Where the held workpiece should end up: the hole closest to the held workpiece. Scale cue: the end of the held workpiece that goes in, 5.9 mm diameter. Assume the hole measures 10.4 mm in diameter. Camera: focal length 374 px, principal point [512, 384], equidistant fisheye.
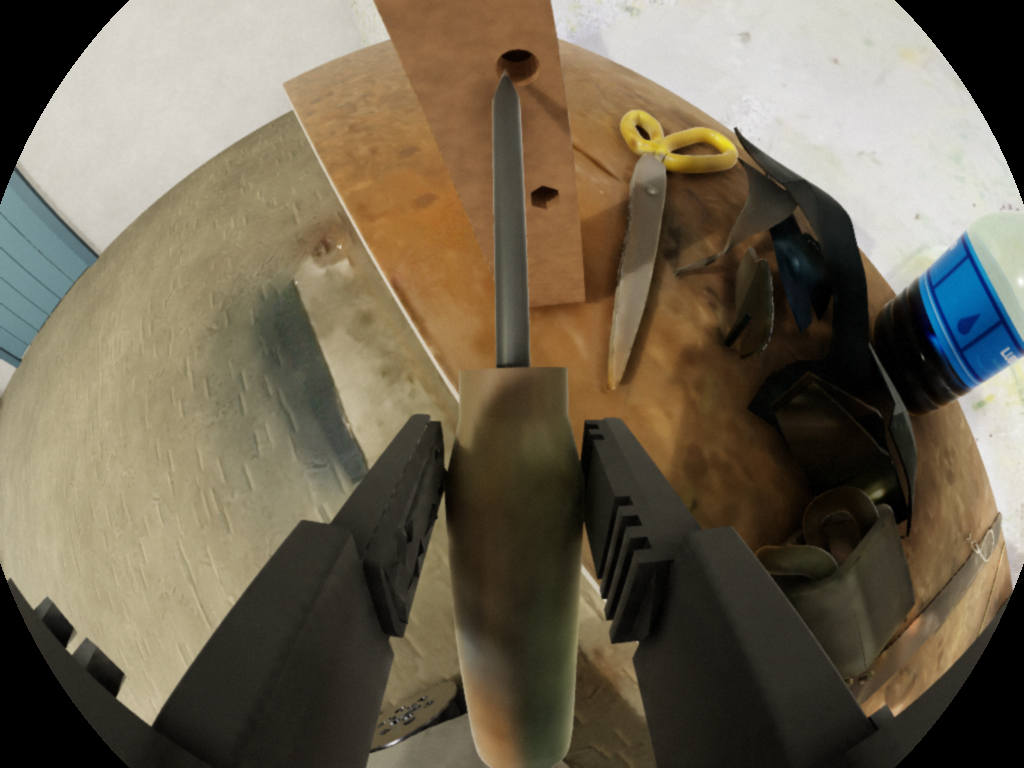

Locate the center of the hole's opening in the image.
[517, 68]
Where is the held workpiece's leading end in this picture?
[505, 67]
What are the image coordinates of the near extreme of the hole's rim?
[517, 49]
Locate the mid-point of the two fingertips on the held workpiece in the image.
[516, 455]
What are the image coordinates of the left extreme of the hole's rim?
[495, 69]
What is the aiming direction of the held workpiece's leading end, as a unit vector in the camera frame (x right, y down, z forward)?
[-0.03, -1.00, 0.00]
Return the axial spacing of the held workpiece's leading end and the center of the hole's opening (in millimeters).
0.2 mm
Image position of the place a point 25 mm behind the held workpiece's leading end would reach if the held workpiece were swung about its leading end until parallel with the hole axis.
[505, 109]
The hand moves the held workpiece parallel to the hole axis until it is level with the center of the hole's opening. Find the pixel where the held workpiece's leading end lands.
[505, 66]
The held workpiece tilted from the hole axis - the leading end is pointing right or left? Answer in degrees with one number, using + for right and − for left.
0
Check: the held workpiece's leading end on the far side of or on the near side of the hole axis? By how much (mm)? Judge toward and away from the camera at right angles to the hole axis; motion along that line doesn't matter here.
Near side, 0.5 mm
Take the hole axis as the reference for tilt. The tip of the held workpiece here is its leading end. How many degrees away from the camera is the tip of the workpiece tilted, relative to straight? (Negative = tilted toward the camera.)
-21°
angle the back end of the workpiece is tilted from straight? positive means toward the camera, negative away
-21°
